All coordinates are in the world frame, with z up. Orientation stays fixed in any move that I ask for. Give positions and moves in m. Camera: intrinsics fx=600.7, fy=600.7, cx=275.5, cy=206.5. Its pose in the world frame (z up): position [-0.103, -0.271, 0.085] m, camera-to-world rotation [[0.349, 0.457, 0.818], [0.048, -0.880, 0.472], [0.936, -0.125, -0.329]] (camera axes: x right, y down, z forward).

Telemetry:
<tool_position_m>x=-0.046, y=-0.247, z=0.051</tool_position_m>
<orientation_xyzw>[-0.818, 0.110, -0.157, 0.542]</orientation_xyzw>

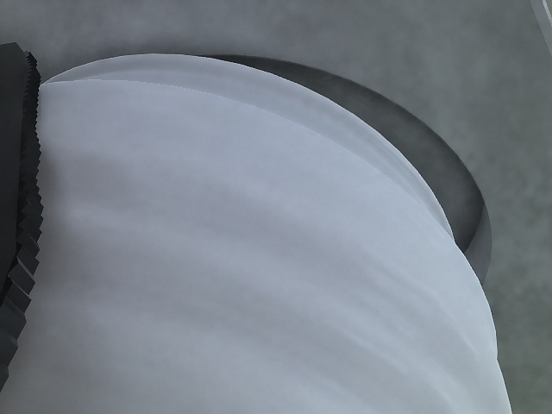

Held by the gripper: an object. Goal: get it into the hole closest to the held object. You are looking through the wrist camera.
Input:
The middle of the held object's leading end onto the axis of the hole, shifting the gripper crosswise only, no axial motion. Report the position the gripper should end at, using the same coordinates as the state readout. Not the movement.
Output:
x=-0.035, y=-0.250, z=0.050

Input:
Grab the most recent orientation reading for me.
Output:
[-0.818, 0.110, -0.157, 0.542]
